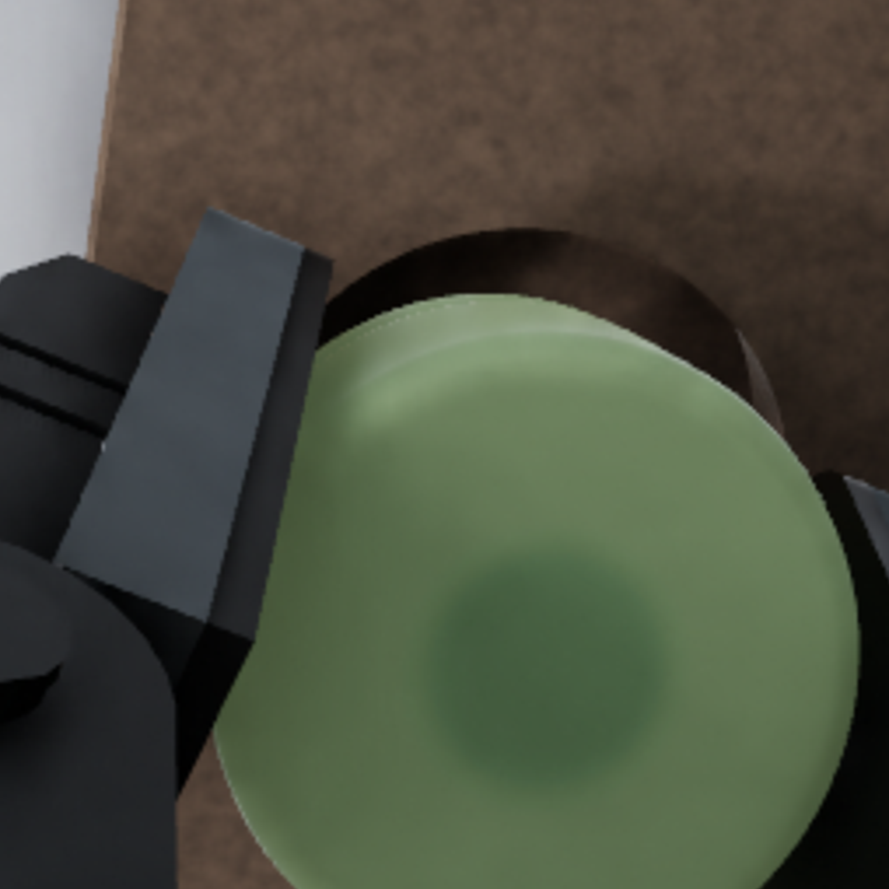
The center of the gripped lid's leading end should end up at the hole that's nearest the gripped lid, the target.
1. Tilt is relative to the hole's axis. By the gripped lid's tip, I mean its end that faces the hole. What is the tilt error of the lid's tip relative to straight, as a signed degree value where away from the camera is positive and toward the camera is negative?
+12°
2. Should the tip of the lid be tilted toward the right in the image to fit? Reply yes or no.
yes
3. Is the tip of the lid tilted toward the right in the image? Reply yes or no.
no
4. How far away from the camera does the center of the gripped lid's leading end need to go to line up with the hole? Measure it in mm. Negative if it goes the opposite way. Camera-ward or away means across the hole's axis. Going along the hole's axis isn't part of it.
4.4
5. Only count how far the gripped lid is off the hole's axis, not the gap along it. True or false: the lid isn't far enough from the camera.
True
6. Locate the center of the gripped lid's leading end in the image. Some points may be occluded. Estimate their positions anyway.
[483, 572]
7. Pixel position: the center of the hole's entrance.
[516, 491]
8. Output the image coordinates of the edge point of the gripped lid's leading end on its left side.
[205, 626]
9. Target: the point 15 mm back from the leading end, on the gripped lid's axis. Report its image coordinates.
[535, 651]
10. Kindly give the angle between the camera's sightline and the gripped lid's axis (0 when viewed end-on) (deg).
16 degrees
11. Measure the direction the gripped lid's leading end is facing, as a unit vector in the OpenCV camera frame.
[-0.14, -0.05, 0.99]
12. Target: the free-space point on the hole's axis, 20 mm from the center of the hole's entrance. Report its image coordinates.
[546, 647]
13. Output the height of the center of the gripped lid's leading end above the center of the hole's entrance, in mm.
19.0 mm
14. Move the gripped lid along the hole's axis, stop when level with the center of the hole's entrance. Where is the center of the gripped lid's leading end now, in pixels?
[465, 433]
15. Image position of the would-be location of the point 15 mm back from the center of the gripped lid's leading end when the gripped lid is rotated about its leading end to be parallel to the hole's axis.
[503, 726]
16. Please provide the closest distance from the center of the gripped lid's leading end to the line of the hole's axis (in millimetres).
5.1 mm
